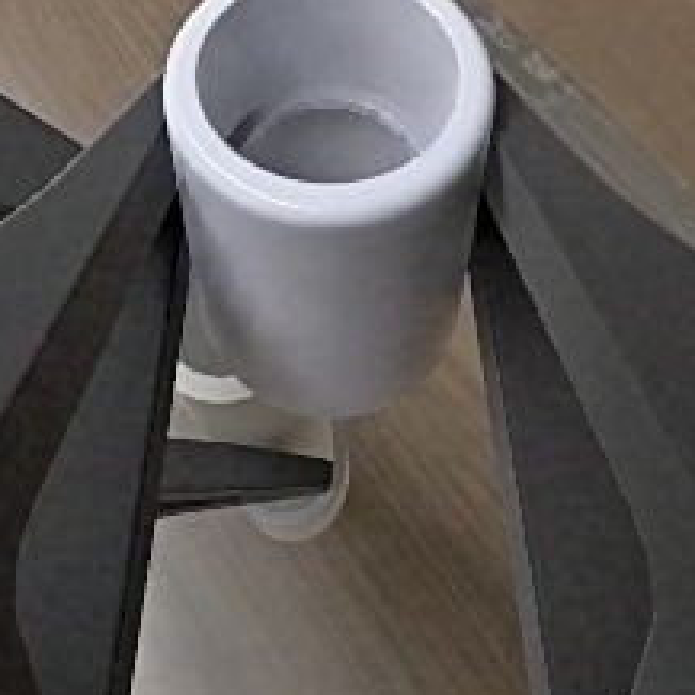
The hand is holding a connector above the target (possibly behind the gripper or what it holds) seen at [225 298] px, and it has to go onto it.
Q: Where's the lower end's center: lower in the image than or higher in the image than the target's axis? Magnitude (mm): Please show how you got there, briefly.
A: Lower end at (329, 278), target at (225, 298)
Gap along the axis ≈ 16.6 mm
Pushed straight on, it lands at (331, 312)
Its miss has a component of 15.5 px down in the image
Scale that way ≈ 7.61 px/mm
Offset = 15.5 / 7.61 = 2.0 mm
Answer: Lower, 2.0 mm
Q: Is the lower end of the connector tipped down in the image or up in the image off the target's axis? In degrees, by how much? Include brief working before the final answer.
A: Lower end at (329, 278)
30 mm back along its center line: (328, 137)
If it were straight, that would be at (321, 193)
The difference has a component of 58.3 px up in the image
At about 9.33 px/mm, that's 58.3 / 9.33 = 6.2 mm
Its top leans asin(6.2 / 30) = 12° that way, so its lower end points down in the image
Answer: Down, 12 deg
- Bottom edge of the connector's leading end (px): (332, 422)
